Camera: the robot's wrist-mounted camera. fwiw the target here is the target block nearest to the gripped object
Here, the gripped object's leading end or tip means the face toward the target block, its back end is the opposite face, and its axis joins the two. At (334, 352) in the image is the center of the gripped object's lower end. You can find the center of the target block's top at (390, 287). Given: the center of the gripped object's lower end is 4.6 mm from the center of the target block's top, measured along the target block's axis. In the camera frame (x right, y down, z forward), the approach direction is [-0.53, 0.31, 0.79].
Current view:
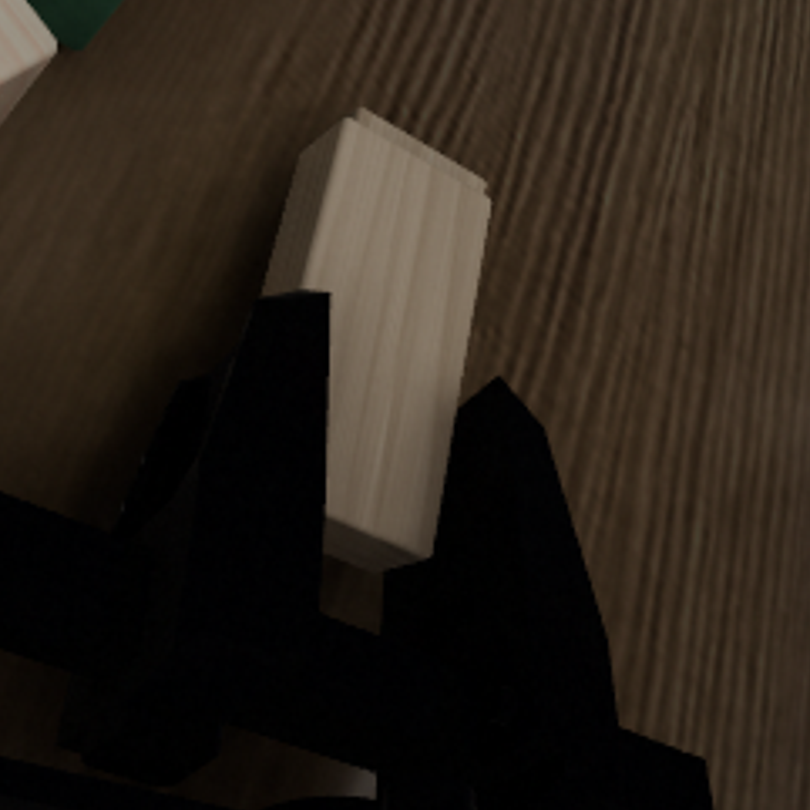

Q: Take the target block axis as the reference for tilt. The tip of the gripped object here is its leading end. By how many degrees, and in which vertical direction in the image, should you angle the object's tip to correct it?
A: 2° up
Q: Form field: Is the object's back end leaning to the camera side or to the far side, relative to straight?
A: The back end leans 2° to the far side.
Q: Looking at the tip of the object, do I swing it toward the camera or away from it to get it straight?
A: Away
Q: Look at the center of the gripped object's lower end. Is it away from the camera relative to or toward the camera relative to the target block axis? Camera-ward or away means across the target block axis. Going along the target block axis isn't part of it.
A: Toward
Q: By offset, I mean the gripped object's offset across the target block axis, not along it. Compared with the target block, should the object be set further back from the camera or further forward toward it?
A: Further back
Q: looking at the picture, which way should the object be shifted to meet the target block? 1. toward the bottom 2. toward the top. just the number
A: 2
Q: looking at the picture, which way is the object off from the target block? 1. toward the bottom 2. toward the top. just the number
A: 1
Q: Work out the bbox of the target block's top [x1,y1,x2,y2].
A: [266, 100, 492, 492]
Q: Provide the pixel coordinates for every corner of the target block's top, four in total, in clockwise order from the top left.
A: (360, 100), (492, 179), (423, 492), (266, 418)
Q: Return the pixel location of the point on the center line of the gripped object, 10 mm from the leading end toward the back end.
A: (372, 331)
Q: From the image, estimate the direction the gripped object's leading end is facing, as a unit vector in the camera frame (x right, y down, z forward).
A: [-0.54, 0.35, 0.77]
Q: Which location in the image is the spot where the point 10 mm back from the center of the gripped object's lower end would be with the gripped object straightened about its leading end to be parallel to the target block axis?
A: (371, 334)
